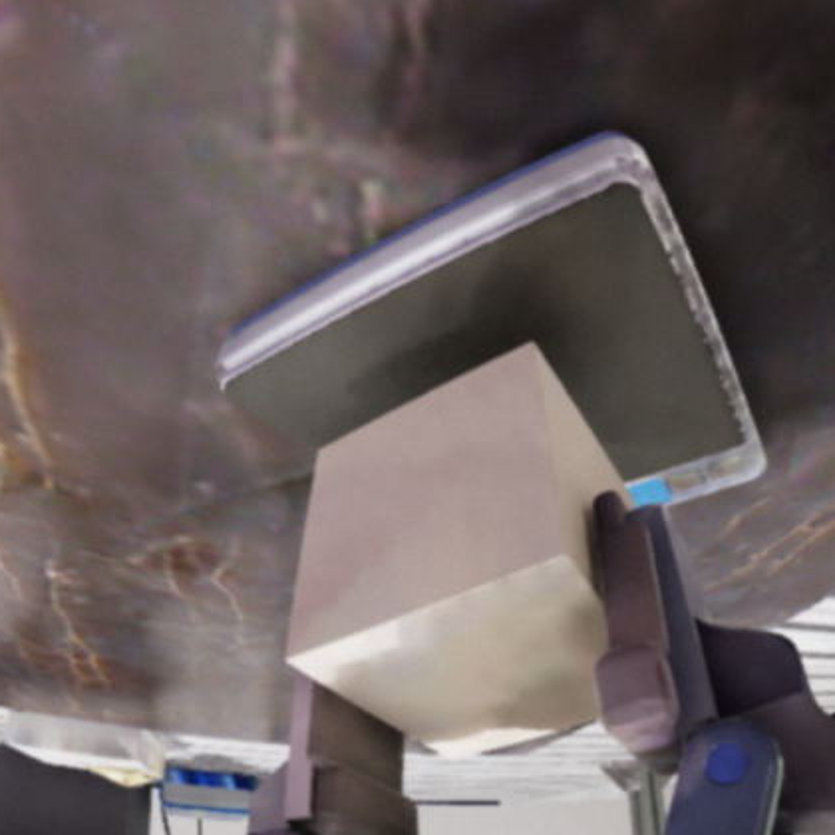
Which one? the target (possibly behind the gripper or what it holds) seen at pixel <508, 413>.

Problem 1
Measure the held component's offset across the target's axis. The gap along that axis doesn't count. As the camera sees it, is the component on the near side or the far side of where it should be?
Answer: the near side
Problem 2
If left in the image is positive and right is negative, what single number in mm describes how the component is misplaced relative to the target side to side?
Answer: +7 mm
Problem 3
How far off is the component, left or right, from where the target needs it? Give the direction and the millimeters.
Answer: 7 mm left
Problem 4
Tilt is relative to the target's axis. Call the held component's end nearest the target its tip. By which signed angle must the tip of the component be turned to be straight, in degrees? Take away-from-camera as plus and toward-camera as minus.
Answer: -11.8°
